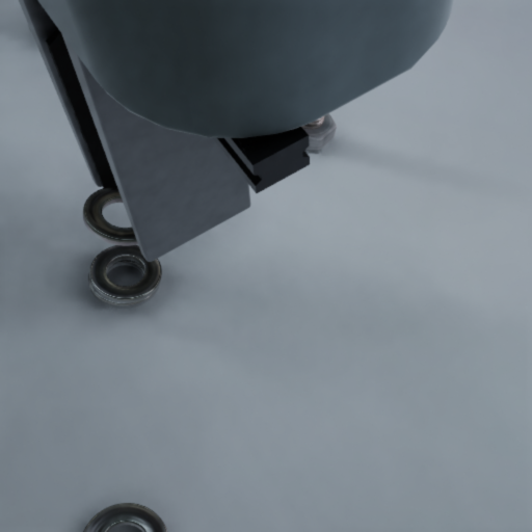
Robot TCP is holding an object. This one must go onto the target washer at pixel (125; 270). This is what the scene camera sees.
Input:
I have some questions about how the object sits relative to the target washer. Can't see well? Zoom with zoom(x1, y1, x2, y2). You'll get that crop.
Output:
zoom(0, 180, 170, 350)
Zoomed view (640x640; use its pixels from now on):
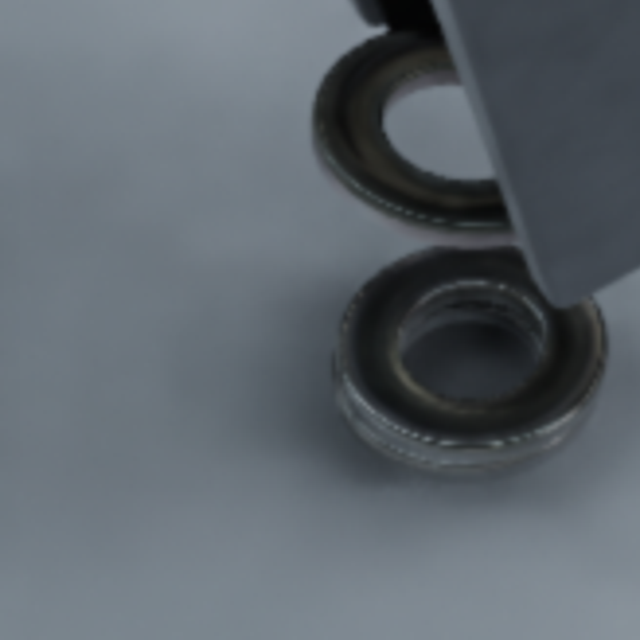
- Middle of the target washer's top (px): (472, 340)
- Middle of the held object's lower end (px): (459, 142)
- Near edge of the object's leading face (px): (464, 250)
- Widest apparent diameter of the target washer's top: 273 px
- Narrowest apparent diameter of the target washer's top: 209 px
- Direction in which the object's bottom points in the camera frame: [-0.22, 0.65, 0.72]
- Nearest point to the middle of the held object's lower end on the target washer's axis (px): (465, 133)
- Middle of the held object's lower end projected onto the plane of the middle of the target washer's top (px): (467, 348)
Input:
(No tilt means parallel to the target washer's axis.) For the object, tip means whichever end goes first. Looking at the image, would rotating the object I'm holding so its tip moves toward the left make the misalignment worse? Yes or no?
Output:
Yes
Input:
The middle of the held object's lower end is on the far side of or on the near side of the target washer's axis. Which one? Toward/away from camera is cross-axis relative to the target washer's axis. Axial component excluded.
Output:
Near side
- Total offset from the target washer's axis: 0.9 mm
